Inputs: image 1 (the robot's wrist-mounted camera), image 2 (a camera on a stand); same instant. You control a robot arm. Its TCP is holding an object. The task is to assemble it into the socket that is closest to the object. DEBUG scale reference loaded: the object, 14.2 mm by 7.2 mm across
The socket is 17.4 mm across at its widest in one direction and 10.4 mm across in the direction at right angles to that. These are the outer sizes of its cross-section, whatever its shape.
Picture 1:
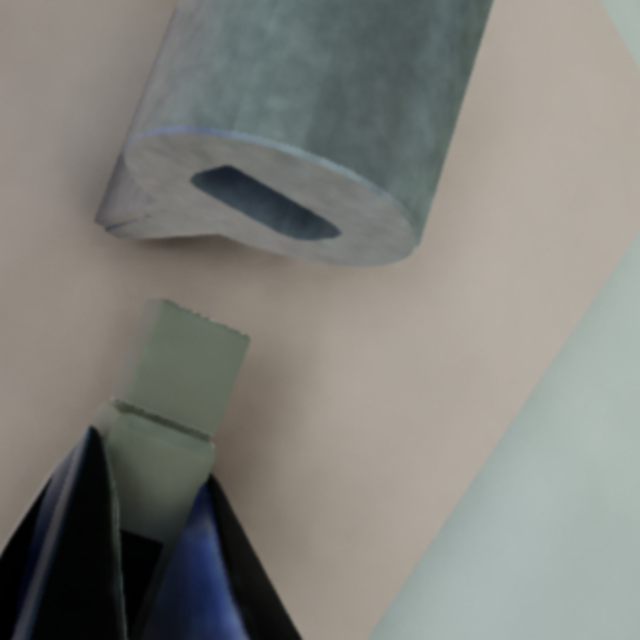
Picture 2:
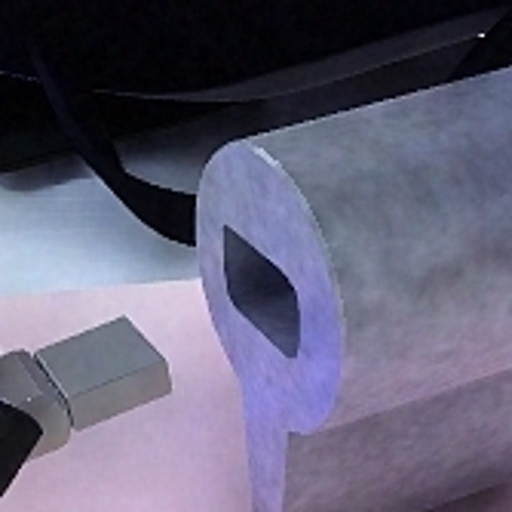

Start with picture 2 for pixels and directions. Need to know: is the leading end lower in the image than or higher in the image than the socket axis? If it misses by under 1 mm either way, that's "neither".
lower
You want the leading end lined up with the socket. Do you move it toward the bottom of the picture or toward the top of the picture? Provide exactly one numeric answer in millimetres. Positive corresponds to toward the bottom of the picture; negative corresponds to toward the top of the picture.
-2.9
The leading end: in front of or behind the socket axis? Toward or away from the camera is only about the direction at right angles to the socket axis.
behind
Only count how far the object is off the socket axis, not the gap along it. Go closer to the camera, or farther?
Closer.
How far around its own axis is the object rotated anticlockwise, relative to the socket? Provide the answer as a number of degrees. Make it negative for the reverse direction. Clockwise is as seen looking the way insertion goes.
+2
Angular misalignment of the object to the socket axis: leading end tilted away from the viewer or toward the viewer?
toward
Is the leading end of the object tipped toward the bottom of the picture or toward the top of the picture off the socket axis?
up
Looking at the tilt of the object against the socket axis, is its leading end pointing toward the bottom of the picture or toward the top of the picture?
up
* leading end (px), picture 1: (200, 316)
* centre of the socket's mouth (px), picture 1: (265, 206)
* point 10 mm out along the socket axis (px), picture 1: (236, 290)
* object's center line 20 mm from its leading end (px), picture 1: (134, 487)
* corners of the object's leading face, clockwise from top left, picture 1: (146, 295), (163, 297), (253, 337), (233, 333)
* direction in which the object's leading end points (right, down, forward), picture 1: [0.36, -0.93, 0.10]
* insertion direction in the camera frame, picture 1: [0.34, -0.92, 0.19]
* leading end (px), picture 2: (149, 352)
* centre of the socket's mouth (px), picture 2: (259, 292)
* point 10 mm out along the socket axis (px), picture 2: (178, 316)
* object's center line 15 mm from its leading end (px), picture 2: (28, 401)
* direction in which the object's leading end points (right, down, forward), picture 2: [0.92, -0.37, 0.14]
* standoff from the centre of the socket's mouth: 13.4 mm
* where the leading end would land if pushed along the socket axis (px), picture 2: (255, 319)
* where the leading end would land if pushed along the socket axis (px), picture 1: (238, 206)
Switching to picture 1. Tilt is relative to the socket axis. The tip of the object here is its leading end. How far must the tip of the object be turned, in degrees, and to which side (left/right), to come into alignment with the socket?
2 degrees, left
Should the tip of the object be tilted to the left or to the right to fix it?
The tip should be tilted to the left.
